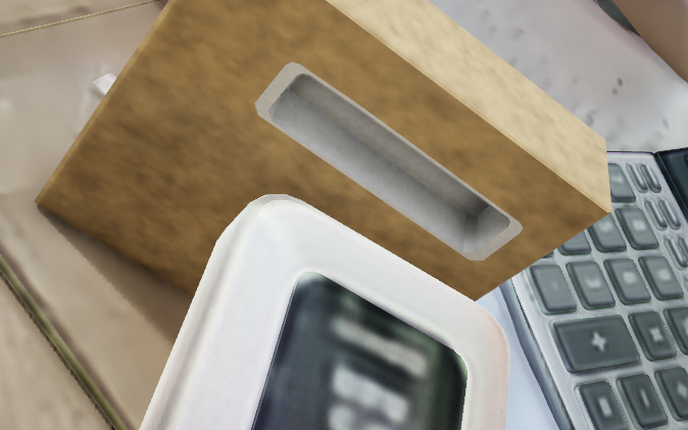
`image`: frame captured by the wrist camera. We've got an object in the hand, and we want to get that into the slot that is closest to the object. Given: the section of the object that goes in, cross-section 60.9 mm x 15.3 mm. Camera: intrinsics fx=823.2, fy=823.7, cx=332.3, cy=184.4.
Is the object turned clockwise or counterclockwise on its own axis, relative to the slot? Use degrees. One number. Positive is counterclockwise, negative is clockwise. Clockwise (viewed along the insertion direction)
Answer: 2.1
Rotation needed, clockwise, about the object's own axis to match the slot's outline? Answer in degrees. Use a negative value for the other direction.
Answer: 2.1
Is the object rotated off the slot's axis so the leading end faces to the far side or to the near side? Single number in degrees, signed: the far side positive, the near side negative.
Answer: -8.4
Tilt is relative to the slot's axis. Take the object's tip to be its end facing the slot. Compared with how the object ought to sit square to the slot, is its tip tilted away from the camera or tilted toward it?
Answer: Toward it
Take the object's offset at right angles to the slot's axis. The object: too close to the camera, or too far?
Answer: Too close
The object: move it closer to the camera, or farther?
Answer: Farther
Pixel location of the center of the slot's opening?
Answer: (391,169)
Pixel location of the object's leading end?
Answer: (376,263)
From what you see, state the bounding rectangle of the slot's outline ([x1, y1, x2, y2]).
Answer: [262, 68, 517, 256]
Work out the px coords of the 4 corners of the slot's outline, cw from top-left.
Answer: (303,68), (517,222), (469,256), (262,114)
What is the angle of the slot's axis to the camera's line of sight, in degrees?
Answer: 40.5
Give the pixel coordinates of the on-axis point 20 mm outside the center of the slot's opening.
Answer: (379,229)
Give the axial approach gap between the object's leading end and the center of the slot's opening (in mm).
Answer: 34.6
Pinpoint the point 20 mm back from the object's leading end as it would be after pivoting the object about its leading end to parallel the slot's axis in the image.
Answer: (359,345)
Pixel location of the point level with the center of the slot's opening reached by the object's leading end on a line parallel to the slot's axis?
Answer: (398,153)
